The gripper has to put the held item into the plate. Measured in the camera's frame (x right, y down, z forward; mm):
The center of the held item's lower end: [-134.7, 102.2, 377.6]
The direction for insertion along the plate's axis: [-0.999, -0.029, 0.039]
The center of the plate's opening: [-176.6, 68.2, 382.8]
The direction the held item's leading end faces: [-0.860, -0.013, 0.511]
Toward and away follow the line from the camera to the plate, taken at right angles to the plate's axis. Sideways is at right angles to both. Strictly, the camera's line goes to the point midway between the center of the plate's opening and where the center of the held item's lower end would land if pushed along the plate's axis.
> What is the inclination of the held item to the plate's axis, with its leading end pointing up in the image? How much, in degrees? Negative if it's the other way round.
6
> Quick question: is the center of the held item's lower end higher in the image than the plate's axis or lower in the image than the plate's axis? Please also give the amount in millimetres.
lower, 33 mm
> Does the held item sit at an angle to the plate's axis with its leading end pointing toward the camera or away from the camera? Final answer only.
away
